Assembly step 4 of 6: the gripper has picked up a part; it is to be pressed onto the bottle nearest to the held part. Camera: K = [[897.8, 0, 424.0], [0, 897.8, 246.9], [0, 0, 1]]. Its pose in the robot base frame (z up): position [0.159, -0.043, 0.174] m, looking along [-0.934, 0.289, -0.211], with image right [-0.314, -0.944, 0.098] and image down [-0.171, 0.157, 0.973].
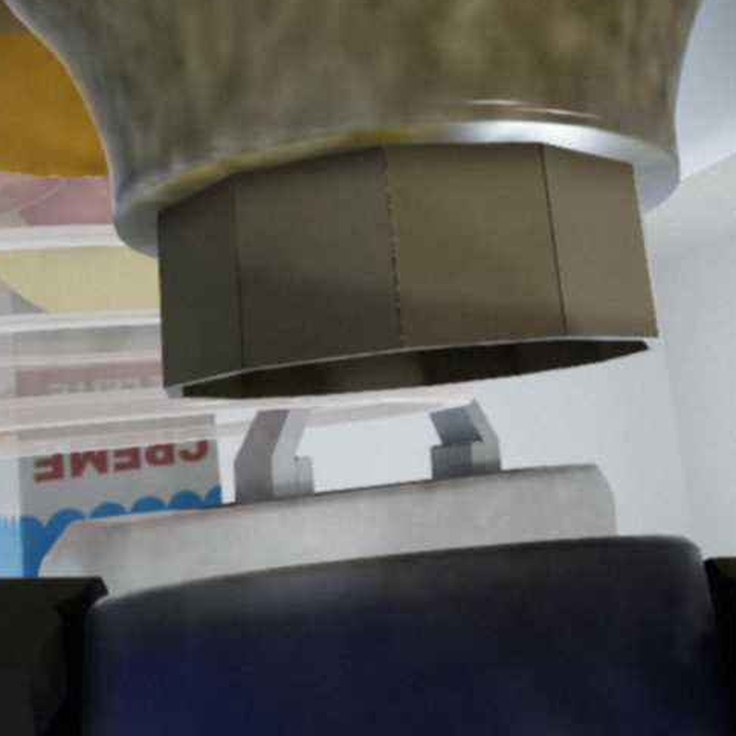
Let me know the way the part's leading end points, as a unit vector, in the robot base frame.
[-0.16, 0.06, -0.98]
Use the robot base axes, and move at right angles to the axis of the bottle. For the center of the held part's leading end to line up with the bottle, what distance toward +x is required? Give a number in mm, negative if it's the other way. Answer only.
-1.7
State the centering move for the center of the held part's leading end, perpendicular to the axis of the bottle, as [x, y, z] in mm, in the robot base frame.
[-1.7, -3.3, 0.0]
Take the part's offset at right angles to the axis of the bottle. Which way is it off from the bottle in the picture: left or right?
Left
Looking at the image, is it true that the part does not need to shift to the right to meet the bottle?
No
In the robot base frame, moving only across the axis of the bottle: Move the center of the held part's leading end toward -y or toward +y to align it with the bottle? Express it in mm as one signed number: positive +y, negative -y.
-3.3
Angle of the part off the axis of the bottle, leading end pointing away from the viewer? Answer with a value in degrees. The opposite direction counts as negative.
10
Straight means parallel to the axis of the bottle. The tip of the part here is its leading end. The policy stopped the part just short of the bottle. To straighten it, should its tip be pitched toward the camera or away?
Its tip should be pitched toward the camera.
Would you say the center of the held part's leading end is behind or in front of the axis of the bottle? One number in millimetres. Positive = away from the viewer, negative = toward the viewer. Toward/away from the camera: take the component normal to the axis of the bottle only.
-0.5
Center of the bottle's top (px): [416, 373]
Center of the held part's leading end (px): [398, 572]
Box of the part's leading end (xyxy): [88, 533, 698, 604]
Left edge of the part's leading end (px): [103, 604]
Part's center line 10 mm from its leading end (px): [408, 686]
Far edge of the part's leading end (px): [403, 583]
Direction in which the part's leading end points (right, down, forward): [-0.10, -0.92, 0.38]
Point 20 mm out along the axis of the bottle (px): [436, 577]
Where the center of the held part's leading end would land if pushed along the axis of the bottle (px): [381, 376]
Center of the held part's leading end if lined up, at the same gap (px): [435, 568]
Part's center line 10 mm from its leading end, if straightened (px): [408, 682]
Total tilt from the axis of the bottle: 10°
